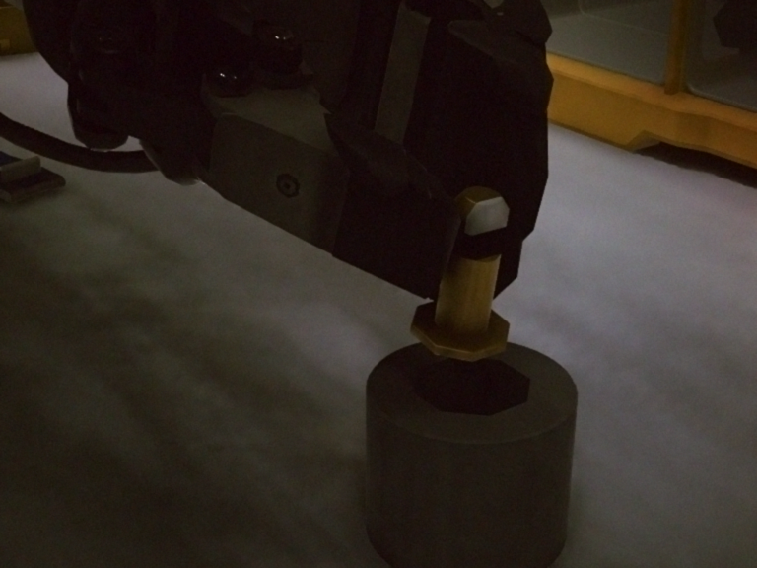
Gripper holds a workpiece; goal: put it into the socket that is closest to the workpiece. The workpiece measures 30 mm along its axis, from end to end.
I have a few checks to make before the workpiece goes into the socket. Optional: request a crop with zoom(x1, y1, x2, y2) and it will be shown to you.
zoom(290, 60, 740, 510)
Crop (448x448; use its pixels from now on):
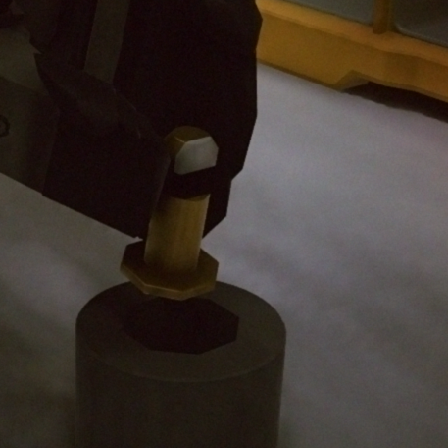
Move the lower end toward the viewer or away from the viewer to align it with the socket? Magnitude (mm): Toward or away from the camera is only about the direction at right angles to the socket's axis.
4.2 mm away
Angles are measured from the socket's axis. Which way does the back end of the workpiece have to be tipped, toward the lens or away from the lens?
Away from the lens
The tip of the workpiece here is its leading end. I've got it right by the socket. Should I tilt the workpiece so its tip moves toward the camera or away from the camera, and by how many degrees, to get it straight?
Tip toward the camera, 6.5°
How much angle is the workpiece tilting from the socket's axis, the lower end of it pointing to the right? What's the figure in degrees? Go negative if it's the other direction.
-6.3
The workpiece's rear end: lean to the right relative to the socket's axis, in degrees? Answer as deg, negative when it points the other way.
+6.3
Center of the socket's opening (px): (180, 323)
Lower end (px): (168, 272)
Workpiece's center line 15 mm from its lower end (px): (180, 204)
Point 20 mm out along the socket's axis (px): (184, 231)
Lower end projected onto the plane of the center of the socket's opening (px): (166, 333)
